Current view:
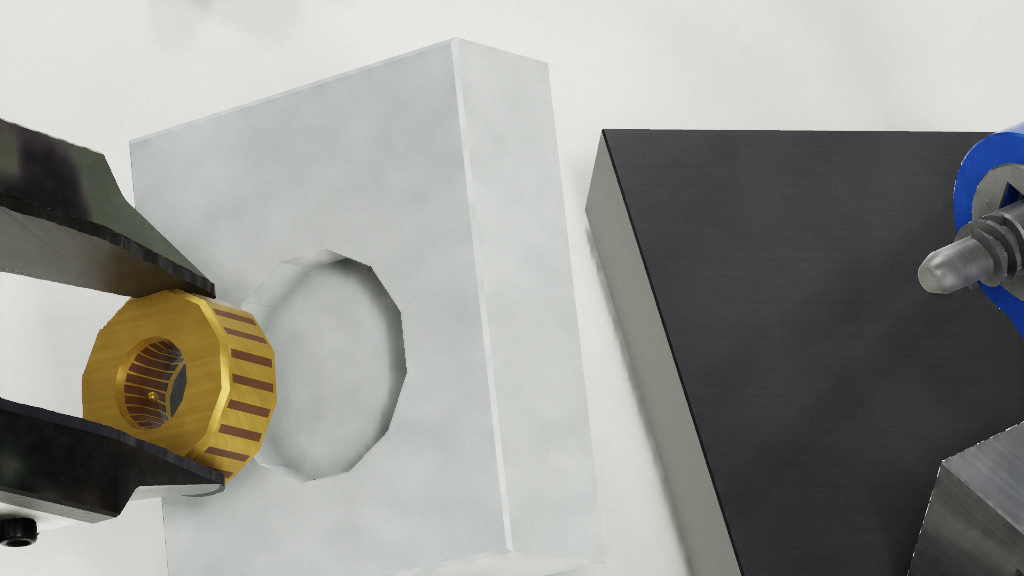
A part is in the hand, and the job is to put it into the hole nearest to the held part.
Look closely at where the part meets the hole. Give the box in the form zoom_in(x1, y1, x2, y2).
zoom_in(0, 66, 510, 576)
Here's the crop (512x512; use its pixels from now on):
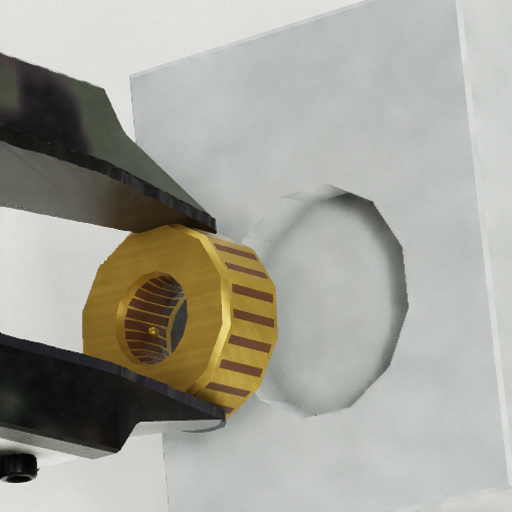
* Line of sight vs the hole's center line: 39°
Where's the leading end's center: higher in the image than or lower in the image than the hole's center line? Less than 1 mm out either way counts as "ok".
Lower
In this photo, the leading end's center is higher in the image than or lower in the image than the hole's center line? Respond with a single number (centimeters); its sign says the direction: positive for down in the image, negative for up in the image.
0.70
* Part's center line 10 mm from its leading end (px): [160, 321]
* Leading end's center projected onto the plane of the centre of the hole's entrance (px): [234, 336]
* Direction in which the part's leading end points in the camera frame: [0.59, 0.19, 0.78]
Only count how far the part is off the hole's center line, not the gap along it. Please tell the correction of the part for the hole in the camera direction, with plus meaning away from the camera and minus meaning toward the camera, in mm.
-14.1 mm
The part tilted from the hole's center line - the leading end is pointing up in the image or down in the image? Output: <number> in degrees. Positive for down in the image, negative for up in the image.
4
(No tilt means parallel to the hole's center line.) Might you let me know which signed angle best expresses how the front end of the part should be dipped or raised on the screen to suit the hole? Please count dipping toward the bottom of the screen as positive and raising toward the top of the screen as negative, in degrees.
-4°
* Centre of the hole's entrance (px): [315, 300]
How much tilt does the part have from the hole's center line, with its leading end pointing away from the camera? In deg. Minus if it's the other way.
-1
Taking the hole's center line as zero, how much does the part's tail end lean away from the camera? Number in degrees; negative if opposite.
1
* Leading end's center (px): [206, 332]
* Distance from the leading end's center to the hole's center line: 1.57 cm
